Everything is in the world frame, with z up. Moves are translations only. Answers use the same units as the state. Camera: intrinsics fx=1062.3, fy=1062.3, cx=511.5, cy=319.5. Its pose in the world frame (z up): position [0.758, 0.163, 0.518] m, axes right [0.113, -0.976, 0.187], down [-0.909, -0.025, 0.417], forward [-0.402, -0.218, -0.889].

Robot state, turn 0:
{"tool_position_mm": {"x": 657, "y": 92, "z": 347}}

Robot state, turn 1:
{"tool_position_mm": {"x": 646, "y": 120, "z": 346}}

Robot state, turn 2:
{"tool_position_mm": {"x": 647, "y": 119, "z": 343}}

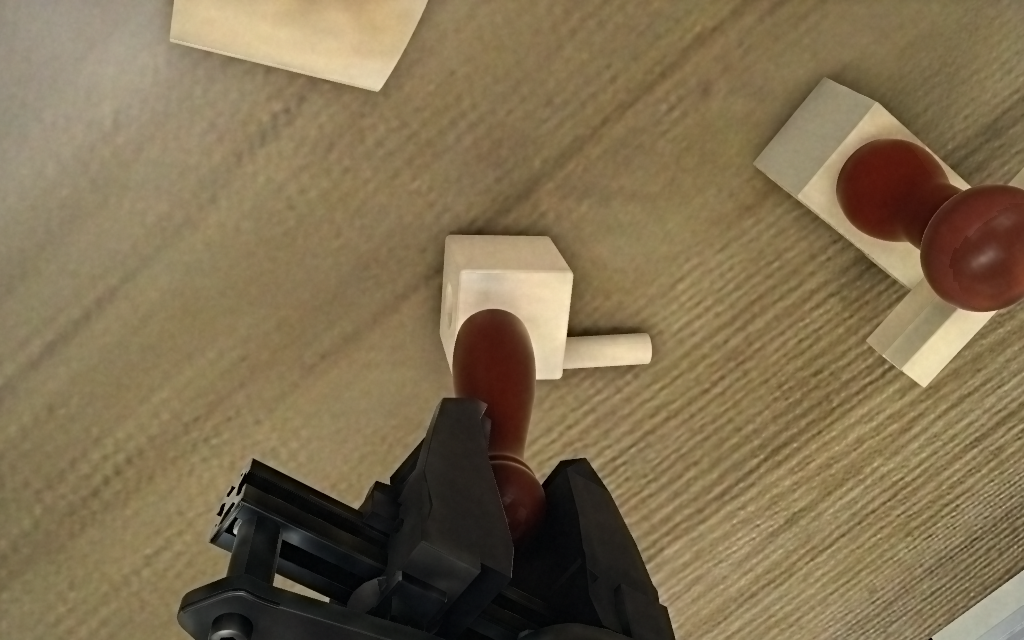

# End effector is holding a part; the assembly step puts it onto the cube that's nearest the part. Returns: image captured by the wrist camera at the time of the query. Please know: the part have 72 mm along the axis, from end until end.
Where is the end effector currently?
{"x": 647, "y": 119, "z": 343}
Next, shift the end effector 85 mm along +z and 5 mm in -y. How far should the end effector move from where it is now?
{"x": 0, "y": -5, "z": 85}
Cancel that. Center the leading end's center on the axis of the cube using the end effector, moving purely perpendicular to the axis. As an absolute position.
{"x": 644, "y": 111, "z": 343}
